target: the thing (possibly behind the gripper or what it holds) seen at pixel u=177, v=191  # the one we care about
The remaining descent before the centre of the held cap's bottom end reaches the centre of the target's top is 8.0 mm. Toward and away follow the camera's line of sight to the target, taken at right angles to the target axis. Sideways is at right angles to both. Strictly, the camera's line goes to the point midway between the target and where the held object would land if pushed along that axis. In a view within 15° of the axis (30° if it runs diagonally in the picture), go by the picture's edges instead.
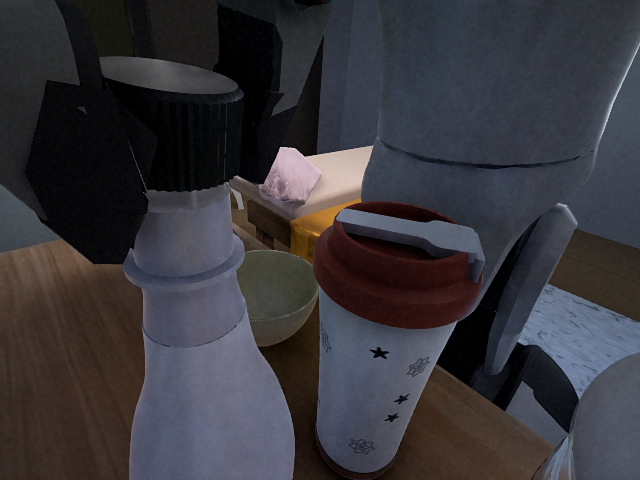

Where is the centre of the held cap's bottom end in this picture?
[173, 161]

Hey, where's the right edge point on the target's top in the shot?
[229, 187]

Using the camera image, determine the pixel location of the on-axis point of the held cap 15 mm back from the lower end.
[169, 96]

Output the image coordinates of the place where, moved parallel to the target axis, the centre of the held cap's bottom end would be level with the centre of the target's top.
[178, 191]

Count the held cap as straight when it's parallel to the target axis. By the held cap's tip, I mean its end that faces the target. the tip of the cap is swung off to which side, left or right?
left

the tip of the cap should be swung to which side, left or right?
right

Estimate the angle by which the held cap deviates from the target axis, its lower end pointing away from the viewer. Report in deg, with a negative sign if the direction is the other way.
9

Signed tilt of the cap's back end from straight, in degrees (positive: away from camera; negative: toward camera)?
-9°
